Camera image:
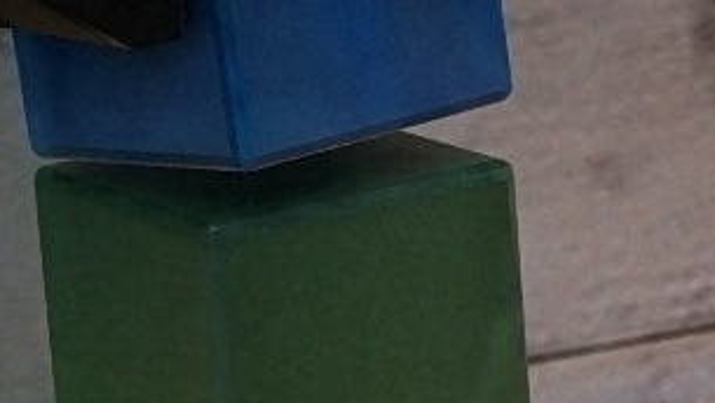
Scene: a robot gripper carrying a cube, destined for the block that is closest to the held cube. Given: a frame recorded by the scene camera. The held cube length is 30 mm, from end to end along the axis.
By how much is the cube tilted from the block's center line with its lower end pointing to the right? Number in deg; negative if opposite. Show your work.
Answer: Lower end at [273, 130]
10 mm back along its center line: [255, 9]
If it were straight, that would be at [263, 10]
The difference has a component of 8.5 px to the left
At about 12.44 px/mm, that's 8.5 / 12.44 = 0.7 mm
Its tail end leans asin(0.7 / 10) = 4° that way, so its lower end points to the right
Answer: 4

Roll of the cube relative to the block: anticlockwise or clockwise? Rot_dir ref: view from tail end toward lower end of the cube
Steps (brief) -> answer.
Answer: Across its lower end, its midline runs from [131, 168] to [408, 95]
Matched to the block, that would run from [117, 167] to [422, 96]
So it's rolled about 8° anticlockwise
Answer: Anticlockwise

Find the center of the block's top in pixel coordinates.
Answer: [270, 161]

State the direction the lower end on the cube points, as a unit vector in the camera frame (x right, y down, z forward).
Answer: [0.12, 0.96, 0.23]

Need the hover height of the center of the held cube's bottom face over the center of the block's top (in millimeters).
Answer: 2.6

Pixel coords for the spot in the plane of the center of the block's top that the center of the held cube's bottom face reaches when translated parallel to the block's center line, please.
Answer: [276, 162]
